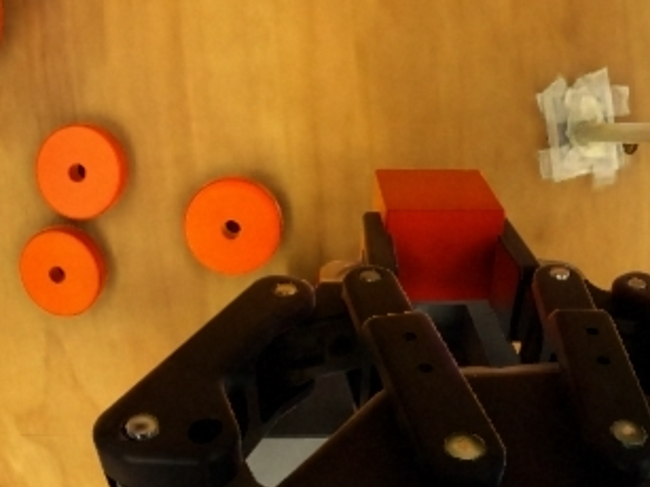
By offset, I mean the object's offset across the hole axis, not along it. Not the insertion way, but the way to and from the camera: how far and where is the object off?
10 mm too far from the camera
